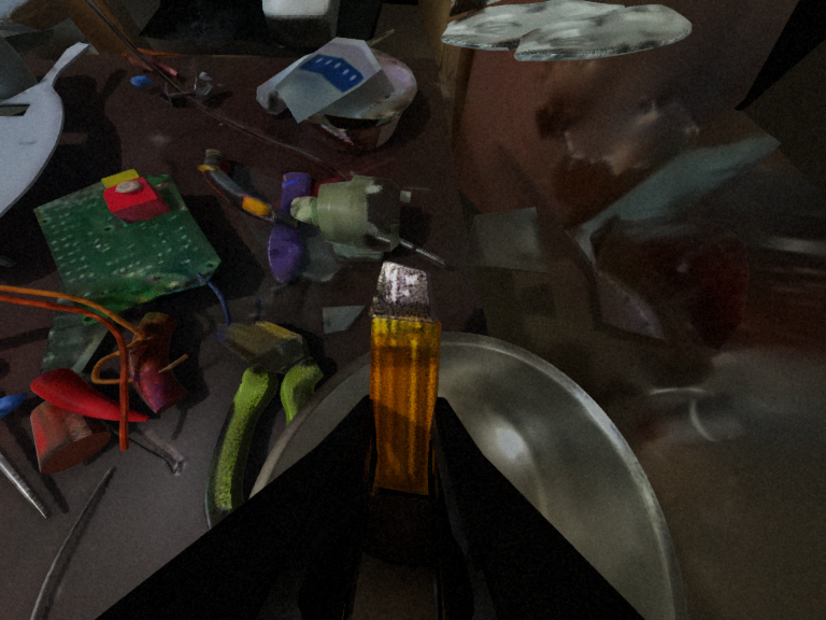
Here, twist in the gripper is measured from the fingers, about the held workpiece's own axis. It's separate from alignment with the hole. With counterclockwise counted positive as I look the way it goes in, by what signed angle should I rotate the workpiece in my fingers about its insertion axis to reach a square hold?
11°

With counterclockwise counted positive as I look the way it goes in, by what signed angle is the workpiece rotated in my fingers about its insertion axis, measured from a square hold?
-11°

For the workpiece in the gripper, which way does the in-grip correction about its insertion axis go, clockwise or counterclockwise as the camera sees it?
counterclockwise

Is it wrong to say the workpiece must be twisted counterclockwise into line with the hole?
No

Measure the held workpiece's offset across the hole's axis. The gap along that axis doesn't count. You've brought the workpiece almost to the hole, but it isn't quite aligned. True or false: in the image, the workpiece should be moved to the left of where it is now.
False

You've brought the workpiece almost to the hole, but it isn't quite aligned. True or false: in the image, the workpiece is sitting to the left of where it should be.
True

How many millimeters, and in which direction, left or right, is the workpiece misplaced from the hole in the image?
4.0 mm, left

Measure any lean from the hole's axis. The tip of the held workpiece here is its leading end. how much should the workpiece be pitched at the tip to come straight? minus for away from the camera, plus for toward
+3°

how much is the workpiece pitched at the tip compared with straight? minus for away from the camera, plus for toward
-3°

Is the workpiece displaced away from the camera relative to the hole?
No
